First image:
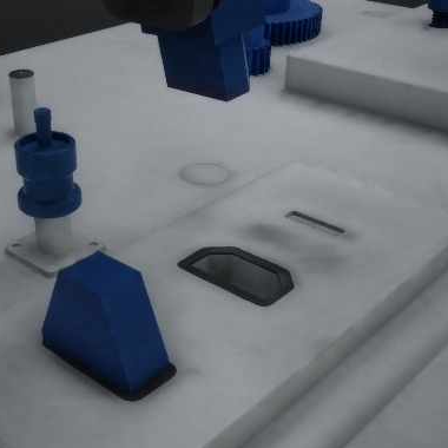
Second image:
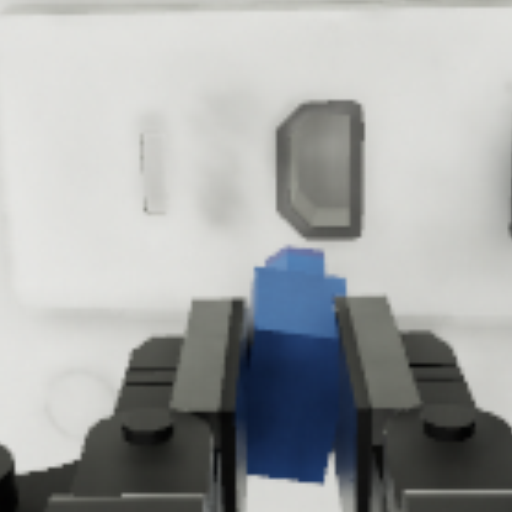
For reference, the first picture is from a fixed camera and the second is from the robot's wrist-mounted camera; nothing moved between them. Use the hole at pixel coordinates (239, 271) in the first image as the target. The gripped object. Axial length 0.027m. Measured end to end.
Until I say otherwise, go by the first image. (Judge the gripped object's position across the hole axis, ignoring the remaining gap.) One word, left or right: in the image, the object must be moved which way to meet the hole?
right

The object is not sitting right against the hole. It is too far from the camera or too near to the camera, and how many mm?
Too far from the camera, by 7.9 mm.

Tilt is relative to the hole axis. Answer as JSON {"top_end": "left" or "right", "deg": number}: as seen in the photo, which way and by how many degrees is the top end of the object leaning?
{"top_end": "left", "deg": 11}

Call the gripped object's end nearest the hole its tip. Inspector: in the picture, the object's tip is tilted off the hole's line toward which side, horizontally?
Right

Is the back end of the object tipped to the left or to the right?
left
